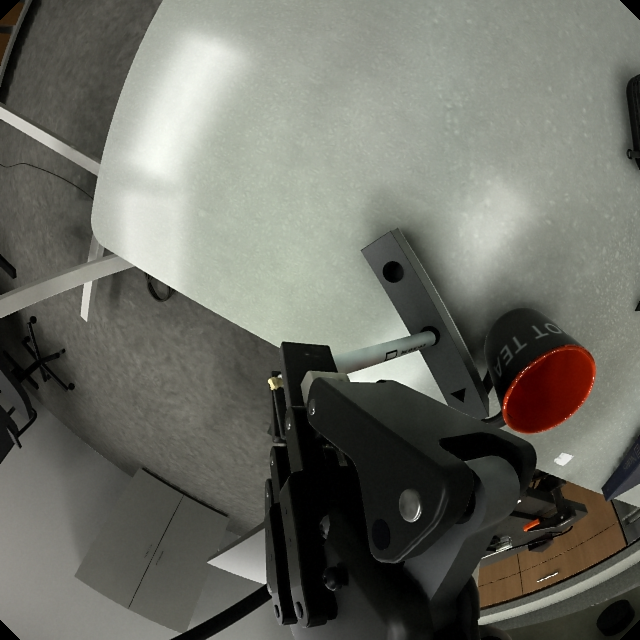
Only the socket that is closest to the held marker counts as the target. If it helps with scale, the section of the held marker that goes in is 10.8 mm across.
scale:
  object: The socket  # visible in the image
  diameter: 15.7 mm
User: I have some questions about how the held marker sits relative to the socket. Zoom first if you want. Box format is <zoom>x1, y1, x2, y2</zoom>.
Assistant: <zoom>380, 290, 480, 390</zoom>
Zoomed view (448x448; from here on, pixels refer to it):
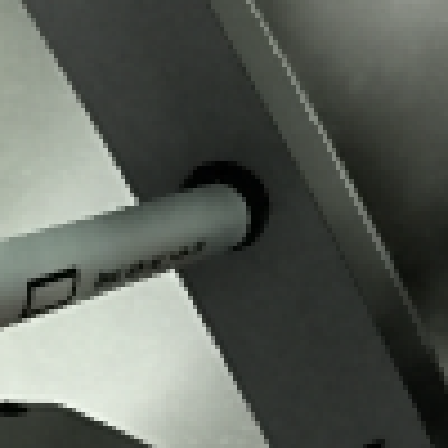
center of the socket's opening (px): [222, 207]
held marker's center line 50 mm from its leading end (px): [35, 274]
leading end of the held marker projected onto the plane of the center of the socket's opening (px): [226, 205]
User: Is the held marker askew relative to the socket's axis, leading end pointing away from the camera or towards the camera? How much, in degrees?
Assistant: away, 2°
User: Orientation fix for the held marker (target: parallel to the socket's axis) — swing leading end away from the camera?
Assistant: no
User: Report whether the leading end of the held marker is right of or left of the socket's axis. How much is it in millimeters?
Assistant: 0 mm
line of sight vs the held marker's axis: 31°
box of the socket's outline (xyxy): [175, 161, 270, 252]
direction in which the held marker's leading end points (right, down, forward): [0.76, -0.11, 0.64]
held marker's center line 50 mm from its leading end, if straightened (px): [163, 359]
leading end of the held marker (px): [222, 215]
